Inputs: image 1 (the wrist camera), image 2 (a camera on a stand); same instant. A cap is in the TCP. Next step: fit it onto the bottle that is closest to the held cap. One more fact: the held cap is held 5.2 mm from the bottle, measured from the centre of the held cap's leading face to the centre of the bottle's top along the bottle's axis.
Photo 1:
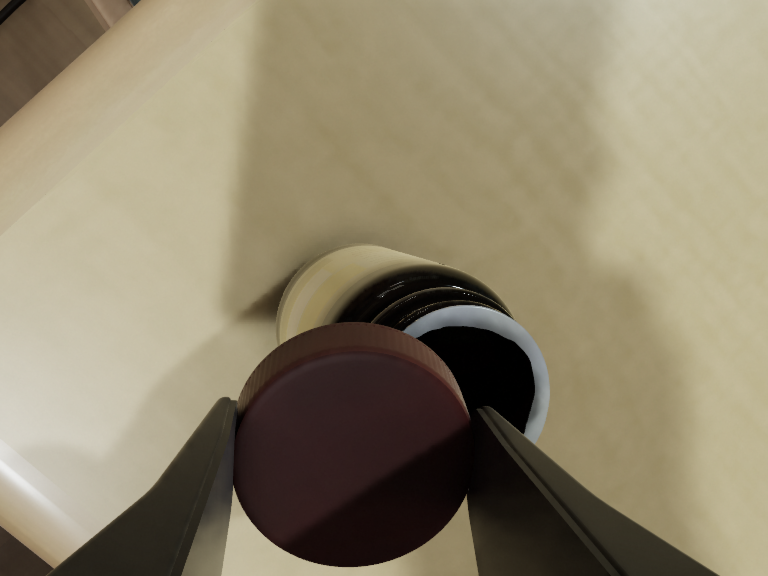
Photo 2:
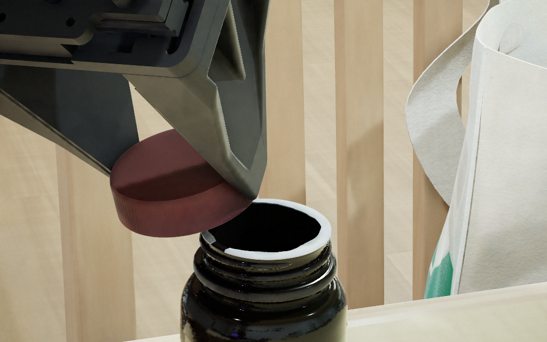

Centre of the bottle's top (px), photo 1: (462, 400)
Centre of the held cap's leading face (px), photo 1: (351, 431)
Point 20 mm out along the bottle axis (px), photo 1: (505, 431)
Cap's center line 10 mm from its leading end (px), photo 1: (354, 459)
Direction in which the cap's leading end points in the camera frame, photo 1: [-0.10, -0.30, 0.95]
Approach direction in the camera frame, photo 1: [-0.26, -0.12, 0.96]
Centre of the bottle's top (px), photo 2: (265, 226)
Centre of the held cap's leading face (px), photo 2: (188, 196)
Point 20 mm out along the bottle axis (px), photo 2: (267, 160)
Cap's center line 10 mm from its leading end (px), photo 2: (180, 165)
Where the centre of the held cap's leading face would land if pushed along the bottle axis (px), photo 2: (188, 213)
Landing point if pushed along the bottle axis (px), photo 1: (344, 422)
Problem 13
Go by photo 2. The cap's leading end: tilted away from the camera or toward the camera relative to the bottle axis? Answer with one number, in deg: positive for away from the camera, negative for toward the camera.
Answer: 5
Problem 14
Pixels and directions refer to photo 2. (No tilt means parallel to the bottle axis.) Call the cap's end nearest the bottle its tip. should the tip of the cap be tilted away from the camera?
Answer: no
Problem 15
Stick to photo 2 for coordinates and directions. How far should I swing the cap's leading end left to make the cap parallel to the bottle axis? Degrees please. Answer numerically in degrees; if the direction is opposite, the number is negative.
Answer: 13
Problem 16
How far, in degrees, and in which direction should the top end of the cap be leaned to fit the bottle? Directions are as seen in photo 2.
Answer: 13° to the right
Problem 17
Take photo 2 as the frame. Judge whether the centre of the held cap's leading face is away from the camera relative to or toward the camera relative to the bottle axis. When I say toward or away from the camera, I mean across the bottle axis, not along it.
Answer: Away
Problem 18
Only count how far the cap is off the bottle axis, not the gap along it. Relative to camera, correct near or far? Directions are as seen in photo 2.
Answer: Near
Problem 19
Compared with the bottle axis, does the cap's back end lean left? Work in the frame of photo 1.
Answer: Yes
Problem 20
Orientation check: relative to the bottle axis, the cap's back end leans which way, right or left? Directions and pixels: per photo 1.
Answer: Left
